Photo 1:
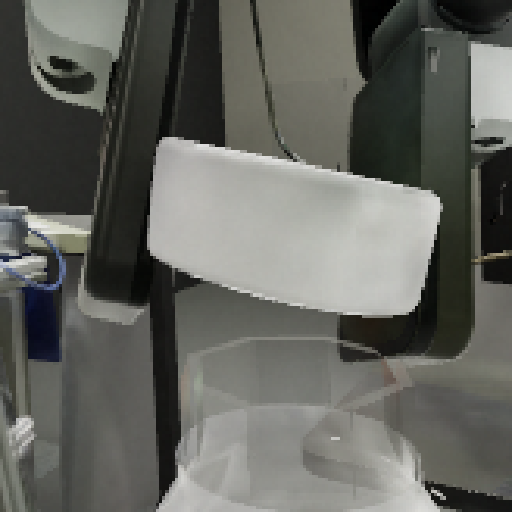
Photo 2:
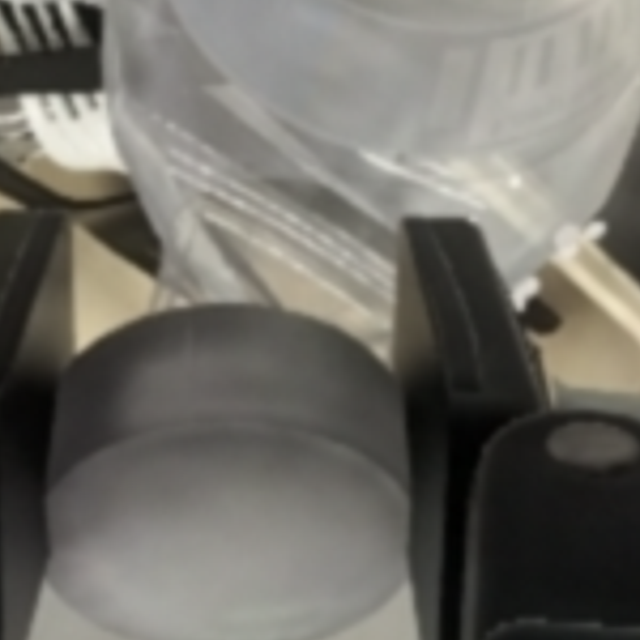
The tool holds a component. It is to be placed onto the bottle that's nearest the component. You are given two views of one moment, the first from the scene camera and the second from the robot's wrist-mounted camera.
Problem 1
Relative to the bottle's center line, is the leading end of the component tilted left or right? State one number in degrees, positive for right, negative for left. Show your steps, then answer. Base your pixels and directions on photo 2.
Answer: Leading end at [227, 424]
10 mm back along its center line: [227, 528]
If it were straight, that would be at [193, 523]
The difference has a component of 33.7 px right
At about 13.25 px/mm, that's 33.7 / 13.25 = 2.5 mm
Its rear end leans asin(2.5 / 10) = 14° that way, so its leading end points left
Final answer: -14
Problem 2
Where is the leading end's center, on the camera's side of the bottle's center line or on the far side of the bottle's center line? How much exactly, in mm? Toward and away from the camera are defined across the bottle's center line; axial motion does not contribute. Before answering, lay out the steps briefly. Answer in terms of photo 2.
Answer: Photo 2: leading end at [227, 424], bottle at [269, 355]
Photo 1: leading end at [271, 273], bottle at [289, 367]
Let g be the gap along the axis, d the offset away from photo 2's camera, and s the offset to the right in photo 2
s ≈ -1.5 mm
In photo 2 it looks 6.3 mm out along the axis: 0.75 g + 0.67 d = 6.3
In photo 1 it looks 9.7 mm out along the axis: 0.95 g - 0.32 d + 0.01 s = 9.7
Solving: g = 9.7 mm, d = -1.5 mm
Final answer: camera's side, 1.5 mm
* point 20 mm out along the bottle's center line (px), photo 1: [281, 178]
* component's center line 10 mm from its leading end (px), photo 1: [291, 182]
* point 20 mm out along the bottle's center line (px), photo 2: [207, 544]
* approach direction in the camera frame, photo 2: [0.24, -0.58, 0.78]
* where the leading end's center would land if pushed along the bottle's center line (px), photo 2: [256, 338]
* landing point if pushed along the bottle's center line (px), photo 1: [275, 363]
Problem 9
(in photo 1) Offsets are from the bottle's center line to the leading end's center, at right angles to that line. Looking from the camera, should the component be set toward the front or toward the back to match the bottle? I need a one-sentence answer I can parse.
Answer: It should be set toward the front.
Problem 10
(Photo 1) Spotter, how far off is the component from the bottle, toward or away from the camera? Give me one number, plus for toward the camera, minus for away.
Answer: -1.5 mm
